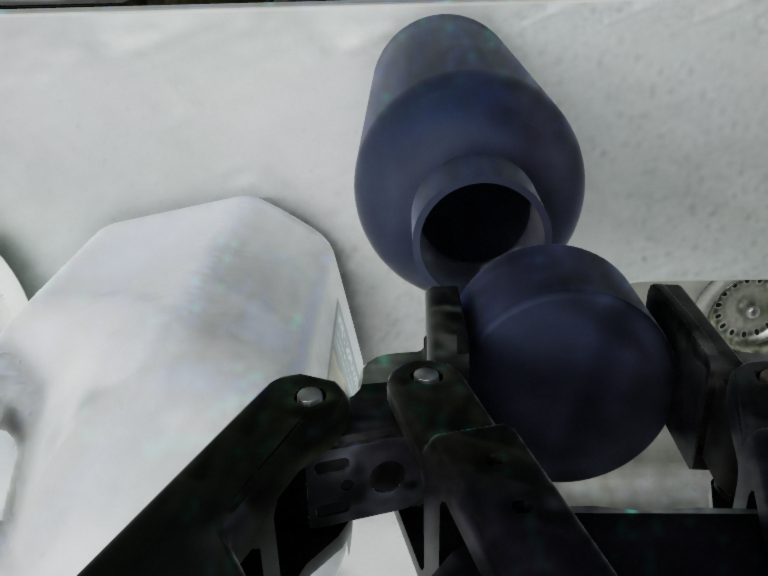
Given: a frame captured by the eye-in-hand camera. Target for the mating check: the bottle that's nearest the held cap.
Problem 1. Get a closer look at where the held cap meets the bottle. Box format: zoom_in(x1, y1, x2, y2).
zoom_in(320, 90, 680, 450)
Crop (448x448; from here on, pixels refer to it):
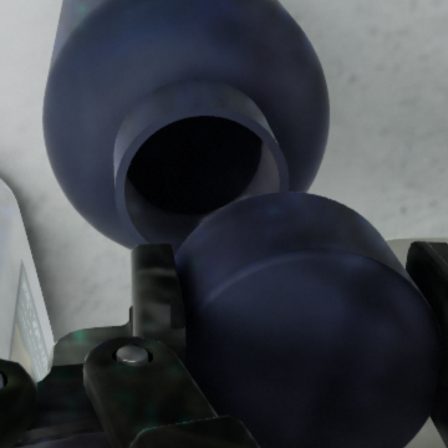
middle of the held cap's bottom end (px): (278, 300)
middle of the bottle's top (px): (201, 190)
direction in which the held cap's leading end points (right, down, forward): [0.03, -0.38, 0.92]
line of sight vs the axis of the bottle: 22°
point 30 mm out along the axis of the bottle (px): (216, 250)
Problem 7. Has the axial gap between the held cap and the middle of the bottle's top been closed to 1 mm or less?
no
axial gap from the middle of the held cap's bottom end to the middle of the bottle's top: 35 mm
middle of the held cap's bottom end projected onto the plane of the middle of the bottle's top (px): (252, 223)
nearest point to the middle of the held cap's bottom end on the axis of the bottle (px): (219, 262)
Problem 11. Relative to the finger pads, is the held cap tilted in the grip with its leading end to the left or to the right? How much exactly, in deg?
0°
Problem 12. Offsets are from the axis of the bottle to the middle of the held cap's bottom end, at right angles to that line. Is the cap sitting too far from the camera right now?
Yes
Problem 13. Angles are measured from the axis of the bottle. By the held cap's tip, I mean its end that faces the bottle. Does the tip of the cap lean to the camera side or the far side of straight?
It leans to the far side, by 2°.
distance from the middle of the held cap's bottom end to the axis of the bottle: 13 mm
